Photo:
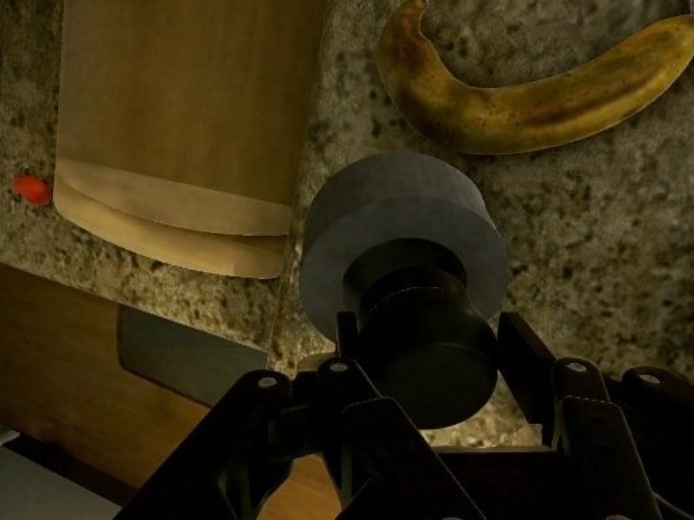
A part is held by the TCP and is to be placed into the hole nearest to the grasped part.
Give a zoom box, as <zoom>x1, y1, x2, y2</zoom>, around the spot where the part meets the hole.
<zoom>260, 200, 510, 450</zoom>
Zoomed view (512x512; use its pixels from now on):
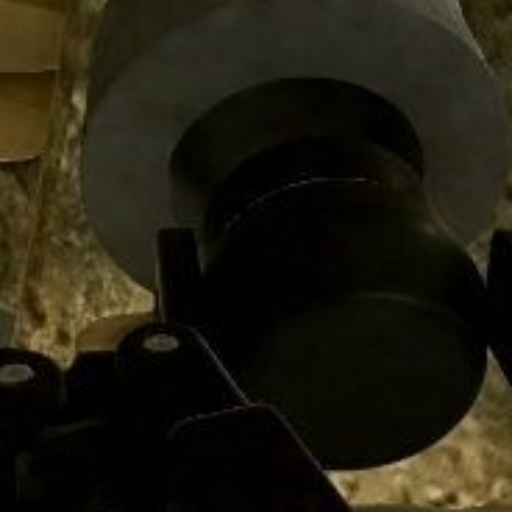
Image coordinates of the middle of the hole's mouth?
(294, 184)
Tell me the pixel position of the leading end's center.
(316, 233)
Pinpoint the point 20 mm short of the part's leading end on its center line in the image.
(332, 298)
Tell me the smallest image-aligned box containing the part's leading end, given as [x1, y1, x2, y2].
[201, 135, 432, 320]
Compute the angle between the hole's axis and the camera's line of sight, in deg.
41°
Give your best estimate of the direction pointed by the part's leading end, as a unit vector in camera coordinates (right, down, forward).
[-0.02, -0.50, 0.86]
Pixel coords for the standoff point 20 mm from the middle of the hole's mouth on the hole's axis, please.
(306, 247)
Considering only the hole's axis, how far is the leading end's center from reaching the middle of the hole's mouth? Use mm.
16.9 mm
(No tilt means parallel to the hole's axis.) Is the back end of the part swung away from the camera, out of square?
No
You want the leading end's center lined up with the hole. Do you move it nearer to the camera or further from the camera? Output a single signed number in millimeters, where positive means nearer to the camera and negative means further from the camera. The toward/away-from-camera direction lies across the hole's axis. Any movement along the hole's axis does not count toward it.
-0.4
